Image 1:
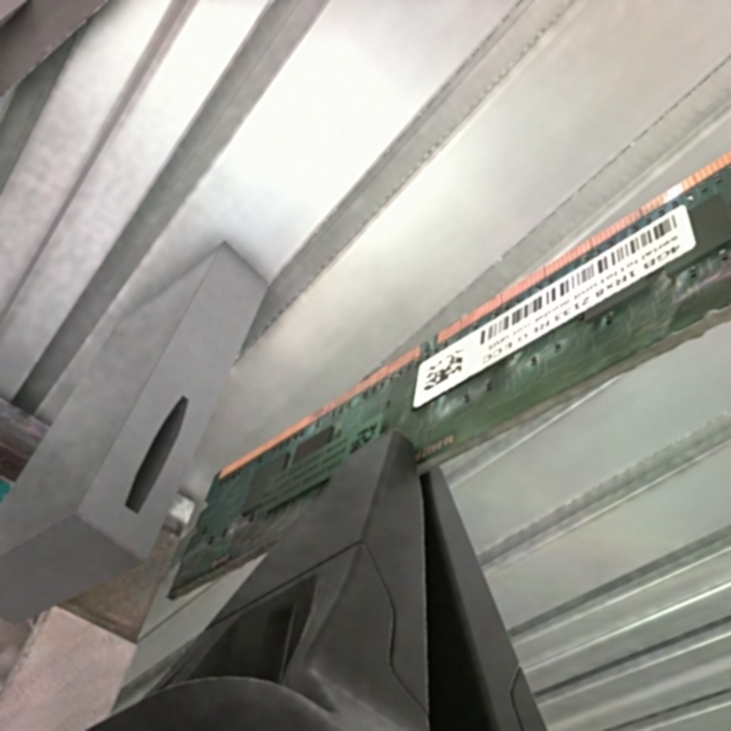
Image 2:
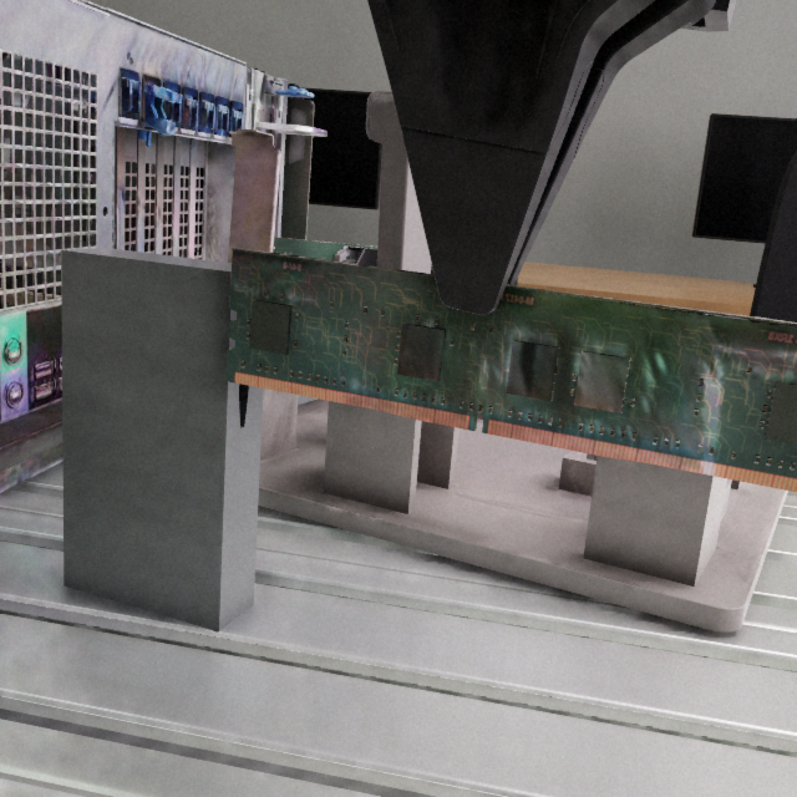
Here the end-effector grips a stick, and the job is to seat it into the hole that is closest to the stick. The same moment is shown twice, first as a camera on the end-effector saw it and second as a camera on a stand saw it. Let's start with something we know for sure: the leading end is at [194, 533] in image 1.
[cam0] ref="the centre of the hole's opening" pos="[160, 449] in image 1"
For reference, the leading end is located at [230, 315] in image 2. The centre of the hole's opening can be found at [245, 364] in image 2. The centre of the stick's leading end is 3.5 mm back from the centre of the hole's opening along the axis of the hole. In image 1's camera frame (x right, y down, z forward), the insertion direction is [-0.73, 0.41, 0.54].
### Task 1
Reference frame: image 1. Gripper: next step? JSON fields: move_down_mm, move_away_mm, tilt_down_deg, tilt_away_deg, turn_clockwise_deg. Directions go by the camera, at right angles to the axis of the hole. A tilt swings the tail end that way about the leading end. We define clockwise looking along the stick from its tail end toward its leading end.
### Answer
{"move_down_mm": -18.4, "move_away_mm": 5.5, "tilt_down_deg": 3, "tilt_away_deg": 0, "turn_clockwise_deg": 0}
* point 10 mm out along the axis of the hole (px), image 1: [189, 432]
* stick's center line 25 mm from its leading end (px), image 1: [276, 486]
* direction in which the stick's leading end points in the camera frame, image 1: [-0.71, 0.45, 0.54]
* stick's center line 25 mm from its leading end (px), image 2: [329, 331]
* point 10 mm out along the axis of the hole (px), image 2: [280, 370]
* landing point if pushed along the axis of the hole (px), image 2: [217, 313]
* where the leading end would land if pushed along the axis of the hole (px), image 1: [184, 538]
